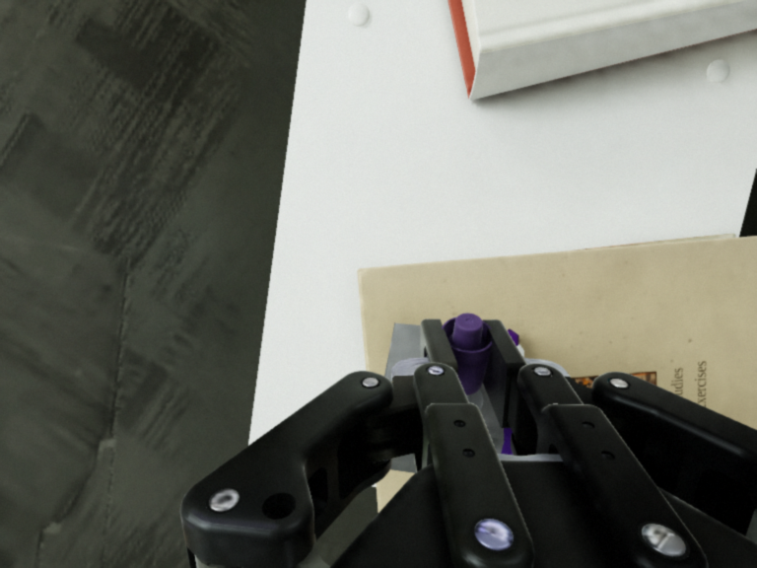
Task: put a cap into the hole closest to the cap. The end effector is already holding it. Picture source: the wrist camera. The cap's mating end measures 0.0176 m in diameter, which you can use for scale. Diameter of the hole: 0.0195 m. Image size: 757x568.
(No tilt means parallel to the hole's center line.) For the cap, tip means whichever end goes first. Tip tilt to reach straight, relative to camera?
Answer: 3° away from the camera.
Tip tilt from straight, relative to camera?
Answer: 3° toward the camera.
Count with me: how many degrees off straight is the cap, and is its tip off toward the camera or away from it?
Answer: 3 degrees, toward the camera.
